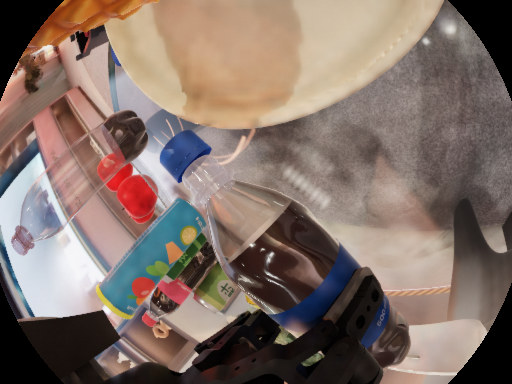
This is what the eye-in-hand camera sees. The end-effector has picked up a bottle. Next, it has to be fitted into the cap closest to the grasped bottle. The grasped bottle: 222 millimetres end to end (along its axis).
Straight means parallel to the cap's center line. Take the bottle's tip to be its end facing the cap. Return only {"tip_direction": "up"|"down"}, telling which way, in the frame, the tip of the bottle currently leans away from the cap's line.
{"tip_direction": "up"}
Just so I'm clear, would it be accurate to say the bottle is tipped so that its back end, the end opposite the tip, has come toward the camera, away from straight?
Yes
